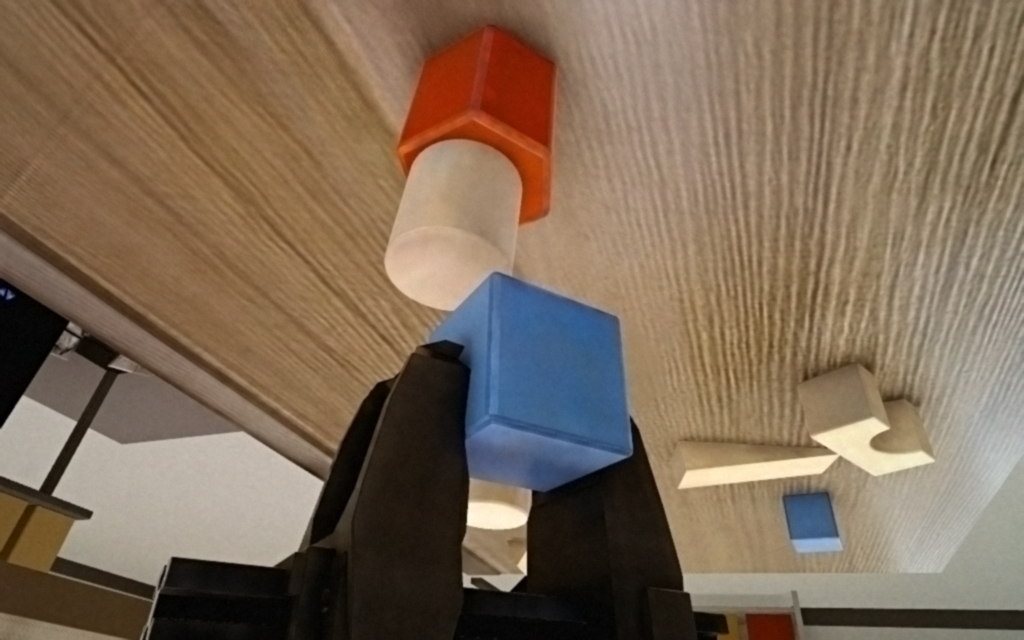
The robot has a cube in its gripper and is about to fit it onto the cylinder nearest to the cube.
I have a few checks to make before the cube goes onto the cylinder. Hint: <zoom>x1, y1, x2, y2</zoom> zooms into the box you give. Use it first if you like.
<zoom>370, 10, 870, 510</zoom>
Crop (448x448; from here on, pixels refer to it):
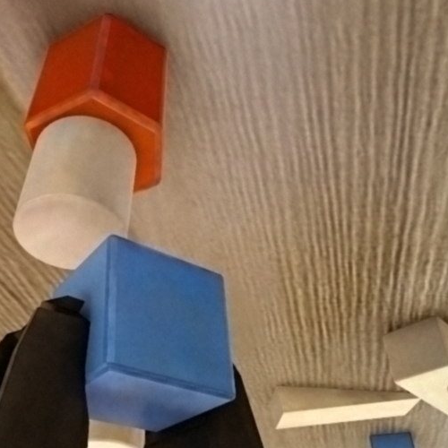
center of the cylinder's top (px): (69, 236)
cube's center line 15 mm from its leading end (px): (135, 342)
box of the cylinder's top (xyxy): [12, 196, 126, 271]
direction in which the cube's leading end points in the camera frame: [0.01, -0.85, 0.53]
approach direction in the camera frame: [0.08, -0.80, 0.59]
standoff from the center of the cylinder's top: 15.3 mm
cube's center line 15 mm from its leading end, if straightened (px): (130, 340)
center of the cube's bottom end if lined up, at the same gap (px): (60, 286)
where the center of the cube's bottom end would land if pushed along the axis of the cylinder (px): (140, 232)

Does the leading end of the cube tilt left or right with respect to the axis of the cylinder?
left

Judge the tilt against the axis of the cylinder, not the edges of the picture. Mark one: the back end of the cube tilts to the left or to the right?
right

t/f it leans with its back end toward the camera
false

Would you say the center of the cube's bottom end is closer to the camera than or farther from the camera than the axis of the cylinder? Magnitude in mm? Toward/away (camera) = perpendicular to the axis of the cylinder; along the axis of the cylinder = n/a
5.5 mm closer

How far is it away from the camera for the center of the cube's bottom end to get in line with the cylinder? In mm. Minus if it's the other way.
5.5

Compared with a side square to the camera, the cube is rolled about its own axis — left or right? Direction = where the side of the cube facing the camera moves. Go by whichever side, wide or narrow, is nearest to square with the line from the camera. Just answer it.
right

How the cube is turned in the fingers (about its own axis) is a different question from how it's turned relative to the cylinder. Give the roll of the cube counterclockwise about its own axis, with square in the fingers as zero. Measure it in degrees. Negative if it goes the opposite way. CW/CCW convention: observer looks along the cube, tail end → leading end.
1

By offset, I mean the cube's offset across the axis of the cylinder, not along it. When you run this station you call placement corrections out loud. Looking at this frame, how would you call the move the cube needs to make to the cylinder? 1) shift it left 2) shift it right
1
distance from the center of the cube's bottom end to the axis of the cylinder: 18.1 mm
